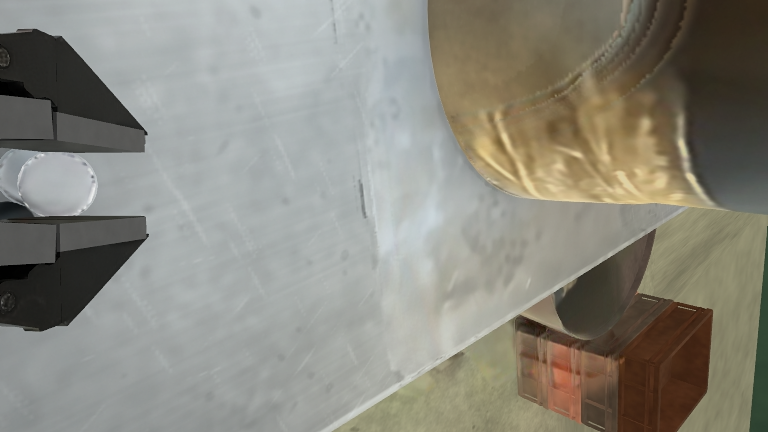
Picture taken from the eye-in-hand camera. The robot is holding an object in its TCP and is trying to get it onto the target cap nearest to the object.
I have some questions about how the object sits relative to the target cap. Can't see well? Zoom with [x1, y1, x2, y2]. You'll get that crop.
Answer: [0, 130, 150, 280]
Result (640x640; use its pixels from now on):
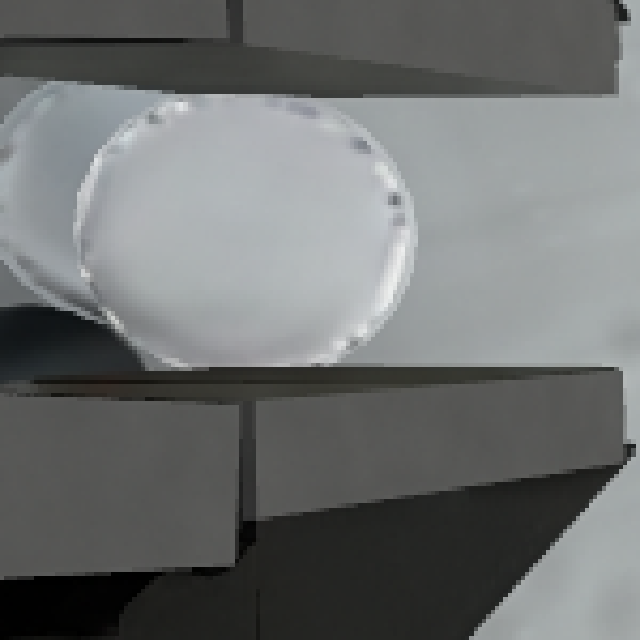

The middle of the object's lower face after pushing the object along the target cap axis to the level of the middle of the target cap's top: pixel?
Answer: (156, 195)

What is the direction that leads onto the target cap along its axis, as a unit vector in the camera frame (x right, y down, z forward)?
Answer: [-0.68, -0.14, 0.72]

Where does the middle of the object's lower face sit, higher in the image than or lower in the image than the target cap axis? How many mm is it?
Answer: 0 mm

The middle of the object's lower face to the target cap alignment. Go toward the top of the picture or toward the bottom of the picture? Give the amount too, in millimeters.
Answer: 0 mm

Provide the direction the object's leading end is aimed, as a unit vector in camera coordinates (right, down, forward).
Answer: [-0.43, -0.08, 0.90]

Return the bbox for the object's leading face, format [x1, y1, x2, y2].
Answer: [78, 85, 417, 379]

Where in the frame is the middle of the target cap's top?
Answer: (142, 197)

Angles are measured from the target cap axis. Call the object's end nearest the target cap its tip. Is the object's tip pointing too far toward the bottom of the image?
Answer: Yes

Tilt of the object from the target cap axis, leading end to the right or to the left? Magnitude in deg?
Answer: 17° right

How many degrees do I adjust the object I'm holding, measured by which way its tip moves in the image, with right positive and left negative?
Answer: -17°

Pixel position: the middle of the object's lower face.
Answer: (252, 232)

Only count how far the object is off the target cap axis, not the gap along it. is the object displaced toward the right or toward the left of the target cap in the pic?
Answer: toward the right

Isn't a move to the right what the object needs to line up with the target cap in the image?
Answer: No
